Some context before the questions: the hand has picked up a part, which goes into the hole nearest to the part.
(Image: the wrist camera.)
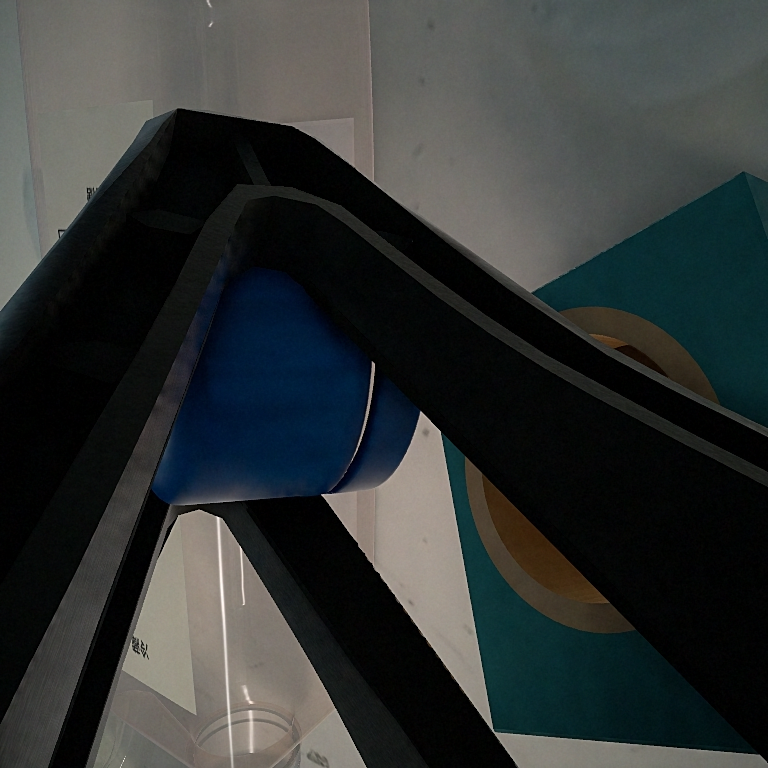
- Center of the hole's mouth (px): (574, 465)
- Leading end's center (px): (355, 342)
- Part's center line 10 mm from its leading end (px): (262, 342)
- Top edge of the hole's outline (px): (580, 334)
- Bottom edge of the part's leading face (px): (358, 488)
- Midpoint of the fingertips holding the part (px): (199, 289)
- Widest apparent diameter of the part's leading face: 298 px
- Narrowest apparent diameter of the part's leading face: 124 px
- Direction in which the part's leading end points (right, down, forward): [0.89, -0.02, 0.45]
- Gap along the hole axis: 28.3 mm
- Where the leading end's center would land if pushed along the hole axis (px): (538, 362)

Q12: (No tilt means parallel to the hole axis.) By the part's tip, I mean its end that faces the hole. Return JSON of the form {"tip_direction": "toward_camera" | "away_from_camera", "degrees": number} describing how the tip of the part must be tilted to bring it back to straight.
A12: {"tip_direction": "away_from_camera", "degrees": 10}

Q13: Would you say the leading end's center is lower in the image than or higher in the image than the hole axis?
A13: Higher

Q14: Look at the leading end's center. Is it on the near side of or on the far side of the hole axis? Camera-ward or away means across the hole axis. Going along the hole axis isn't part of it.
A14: Far side
